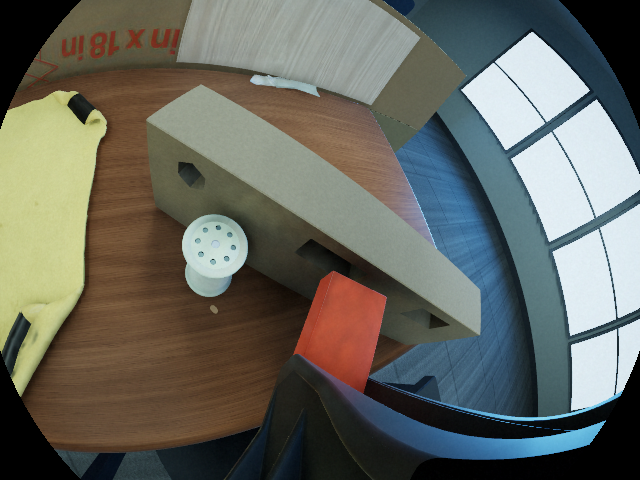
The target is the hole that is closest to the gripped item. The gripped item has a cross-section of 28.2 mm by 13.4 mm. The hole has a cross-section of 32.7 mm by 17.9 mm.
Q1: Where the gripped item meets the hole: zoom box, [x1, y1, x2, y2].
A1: [250, 180, 460, 390]
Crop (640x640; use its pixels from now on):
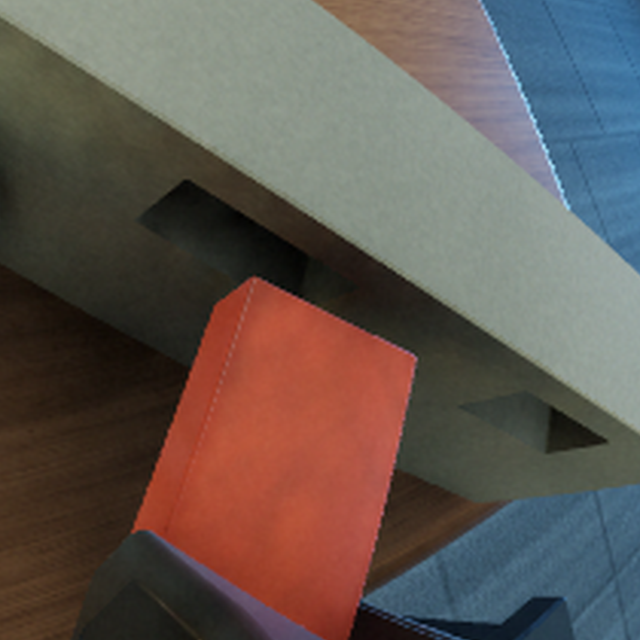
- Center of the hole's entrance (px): (246,254)
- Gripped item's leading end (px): (316,330)
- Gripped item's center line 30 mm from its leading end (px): (258,526)
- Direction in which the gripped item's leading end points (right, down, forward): [0.31, -0.77, 0.56]
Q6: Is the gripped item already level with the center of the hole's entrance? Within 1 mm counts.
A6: No
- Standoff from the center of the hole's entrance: 9.7 mm
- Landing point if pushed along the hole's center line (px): (330,274)
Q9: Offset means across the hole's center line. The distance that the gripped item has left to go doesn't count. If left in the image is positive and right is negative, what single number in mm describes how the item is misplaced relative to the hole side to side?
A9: -13.4 mm
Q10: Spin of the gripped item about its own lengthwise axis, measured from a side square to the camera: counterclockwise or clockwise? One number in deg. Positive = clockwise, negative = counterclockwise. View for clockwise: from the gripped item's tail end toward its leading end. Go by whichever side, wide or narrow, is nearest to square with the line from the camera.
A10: 25
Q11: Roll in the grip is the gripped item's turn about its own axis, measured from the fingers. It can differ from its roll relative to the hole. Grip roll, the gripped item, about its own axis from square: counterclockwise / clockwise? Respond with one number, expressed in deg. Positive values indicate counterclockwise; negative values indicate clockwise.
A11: 5
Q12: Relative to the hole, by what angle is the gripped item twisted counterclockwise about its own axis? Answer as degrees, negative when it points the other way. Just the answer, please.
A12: 8
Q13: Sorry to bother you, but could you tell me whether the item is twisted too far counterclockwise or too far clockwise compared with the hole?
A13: Counterclockwise
